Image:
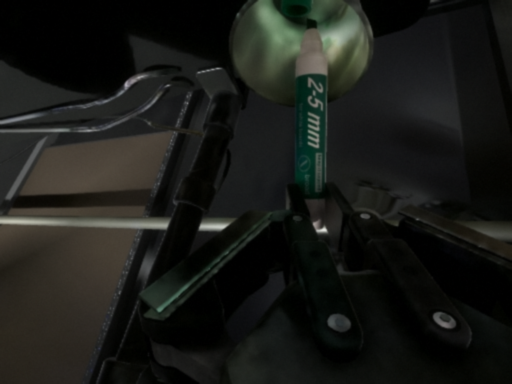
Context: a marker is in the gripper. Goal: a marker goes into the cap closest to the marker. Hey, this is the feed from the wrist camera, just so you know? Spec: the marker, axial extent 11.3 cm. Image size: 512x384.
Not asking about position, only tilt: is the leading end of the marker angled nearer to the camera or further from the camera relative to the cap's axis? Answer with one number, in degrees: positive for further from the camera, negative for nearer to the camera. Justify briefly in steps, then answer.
If it were straight, the marker would be seen about 67° from end-on
It's seen about 66° from end-on
Its rear end leans 67 - 66 = 1° nearer to the camera, so its leading end points further from the camera
=> 1
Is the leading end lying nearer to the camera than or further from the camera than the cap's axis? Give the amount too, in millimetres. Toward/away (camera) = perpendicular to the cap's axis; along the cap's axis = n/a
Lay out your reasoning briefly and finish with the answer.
Leading end at (310, 18), cap at (296, 10)
Gap along the axis ≈ 5.5 mm
Pushed straight in, it lands at (311, 7)
Its miss has a component of 3.0 px nearer to the camera
Scale that way ≈ 0.89 px/mm
Offset = 3.0 / 0.89 = 3.4 mm
=> 3.4 mm nearer
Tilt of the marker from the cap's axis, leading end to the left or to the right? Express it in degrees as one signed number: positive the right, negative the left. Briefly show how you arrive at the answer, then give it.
Leading end at (310, 18)
50 mm back along its center line: (309, 114)
If it were straight, that would be at (304, 114)
The difference has a component of 5.2 px to the right
At about 1.84 px/mm, that's 5.2 / 1.84 = 2.8 mm
Its rear end leans asin(2.8 / 50) = 3° that way, so its leading end points to the left
=> -3
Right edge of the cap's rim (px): (307, 10)
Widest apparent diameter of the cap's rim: 23 px
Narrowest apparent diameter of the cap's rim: 11 px
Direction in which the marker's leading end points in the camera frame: [-0.01, -0.99, -0.10]
